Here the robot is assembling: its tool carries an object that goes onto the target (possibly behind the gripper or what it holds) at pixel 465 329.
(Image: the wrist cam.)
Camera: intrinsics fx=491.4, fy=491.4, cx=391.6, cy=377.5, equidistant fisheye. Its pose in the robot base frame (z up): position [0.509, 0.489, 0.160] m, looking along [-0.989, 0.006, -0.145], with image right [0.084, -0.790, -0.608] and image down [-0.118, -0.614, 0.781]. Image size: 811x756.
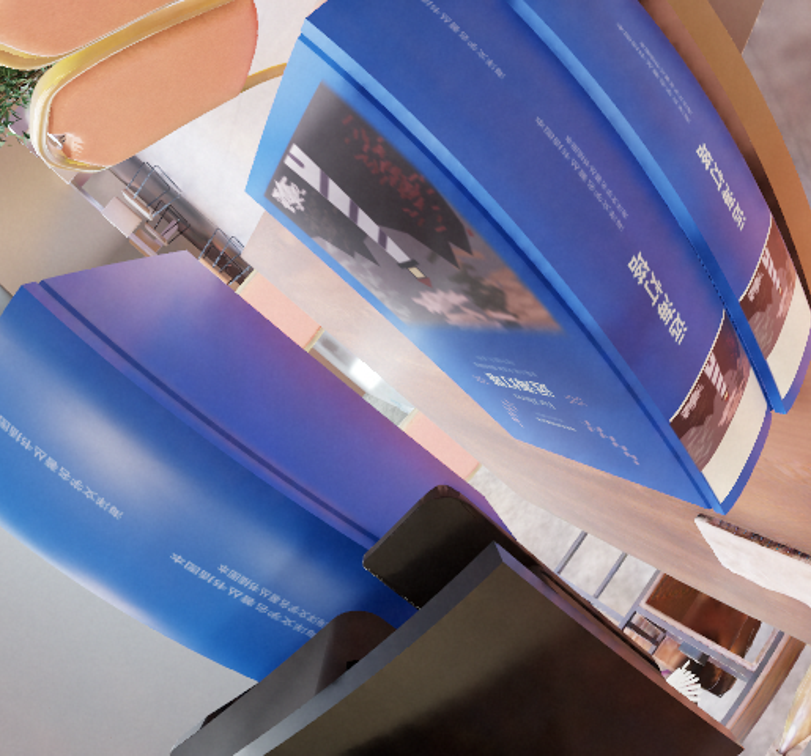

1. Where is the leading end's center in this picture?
(377, 452)

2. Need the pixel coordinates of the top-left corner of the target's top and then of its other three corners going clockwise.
(303, 16), (726, 516), (514, 438), (243, 191)

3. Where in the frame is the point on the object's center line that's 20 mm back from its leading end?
(341, 490)

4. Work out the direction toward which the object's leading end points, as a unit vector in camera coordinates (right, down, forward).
[0.67, -0.74, -0.08]

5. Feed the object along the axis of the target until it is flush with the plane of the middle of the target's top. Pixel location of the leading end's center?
(472, 327)

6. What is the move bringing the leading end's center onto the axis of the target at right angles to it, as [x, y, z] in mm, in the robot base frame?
[-7.0, 1.5, 0.0]

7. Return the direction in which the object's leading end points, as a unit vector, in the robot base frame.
[0.22, -0.08, -0.97]

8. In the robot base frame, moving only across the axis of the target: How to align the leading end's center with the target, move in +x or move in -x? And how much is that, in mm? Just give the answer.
7.0 mm -x

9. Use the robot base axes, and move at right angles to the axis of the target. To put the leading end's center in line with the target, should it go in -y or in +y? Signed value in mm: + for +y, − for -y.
1.5

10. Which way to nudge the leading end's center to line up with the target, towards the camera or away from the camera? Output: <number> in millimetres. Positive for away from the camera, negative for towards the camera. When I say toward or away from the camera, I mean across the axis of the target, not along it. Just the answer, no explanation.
6.9

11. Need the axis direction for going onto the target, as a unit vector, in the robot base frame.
[0.00, 0.00, -1.00]

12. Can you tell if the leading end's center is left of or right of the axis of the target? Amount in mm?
1.9 mm right

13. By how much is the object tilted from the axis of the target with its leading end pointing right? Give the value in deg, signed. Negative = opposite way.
5

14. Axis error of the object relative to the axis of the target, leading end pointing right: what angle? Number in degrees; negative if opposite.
5

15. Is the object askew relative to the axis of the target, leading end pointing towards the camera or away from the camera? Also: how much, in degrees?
12° towards

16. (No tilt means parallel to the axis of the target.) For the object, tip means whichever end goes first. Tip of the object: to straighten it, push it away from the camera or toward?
Away
